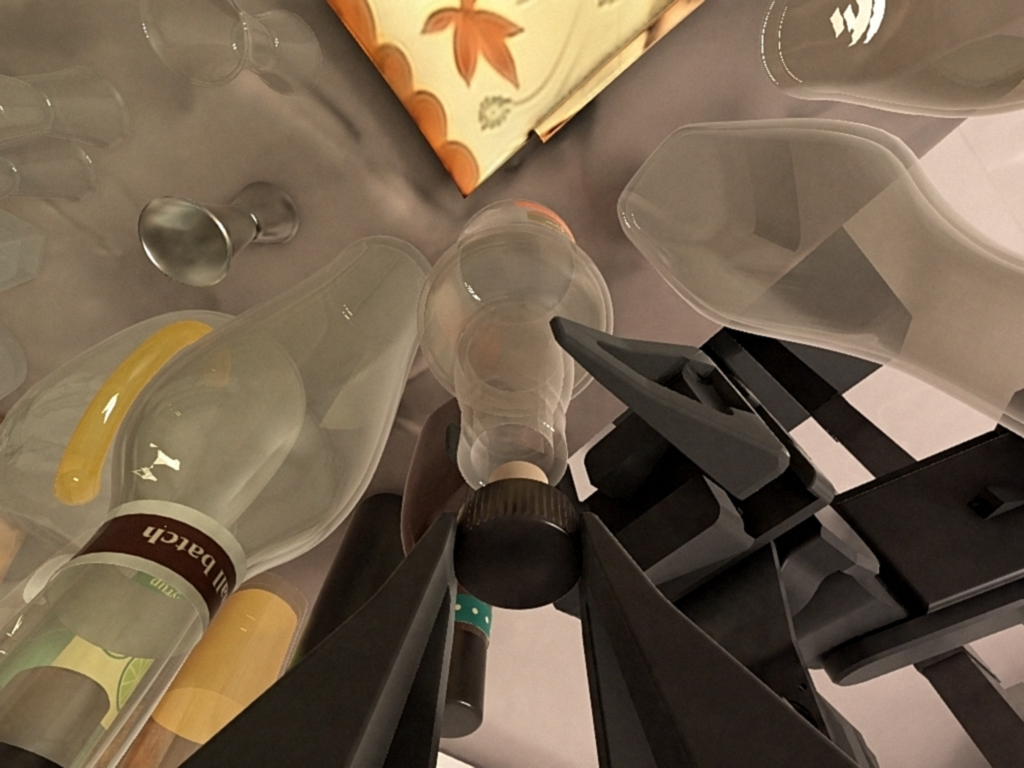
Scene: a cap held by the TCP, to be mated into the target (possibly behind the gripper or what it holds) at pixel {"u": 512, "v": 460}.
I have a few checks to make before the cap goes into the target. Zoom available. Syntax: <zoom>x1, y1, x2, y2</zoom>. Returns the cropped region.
<zoom>380, 360, 640, 620</zoom>
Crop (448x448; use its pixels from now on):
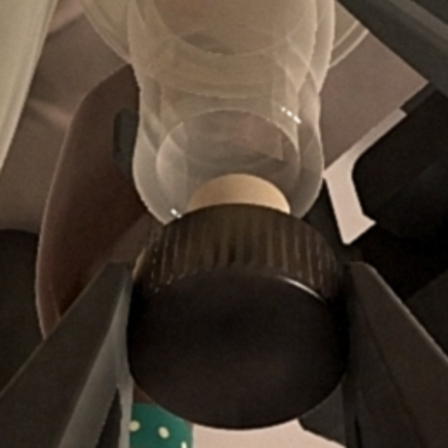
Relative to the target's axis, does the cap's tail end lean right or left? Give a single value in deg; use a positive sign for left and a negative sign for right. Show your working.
Leading end at (238, 211)
20 mm back along its center line: (237, 311)
If it were straight, that would be at (238, 313)
The difference has a component of 0.5 px left
At about 7.76 px/mm, that's 0.5 / 7.76 = 0.1 mm
Its tail end leans asin(0.1 / 20) = 0° that way
Answer: 0
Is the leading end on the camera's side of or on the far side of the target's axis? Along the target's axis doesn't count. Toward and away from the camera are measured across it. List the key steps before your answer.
Leading end at (238, 211), target at (228, 173)
Gap along the axis ≈ 6.9 mm
Pushed straight in, it lands at (238, 182)
Its miss has a component of 9.1 px away from the camera
Scale that way ≈ 5.12 px/mm
Offset = 9.1 / 5.12 = 1.8 mm
Answer: Far side
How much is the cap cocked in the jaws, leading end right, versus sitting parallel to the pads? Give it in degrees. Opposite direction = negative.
0
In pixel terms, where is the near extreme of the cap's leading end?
(238, 170)
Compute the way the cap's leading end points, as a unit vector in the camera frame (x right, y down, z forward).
[0.01, -0.46, 0.89]
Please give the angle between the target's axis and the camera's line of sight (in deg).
37
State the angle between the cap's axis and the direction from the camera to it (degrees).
39
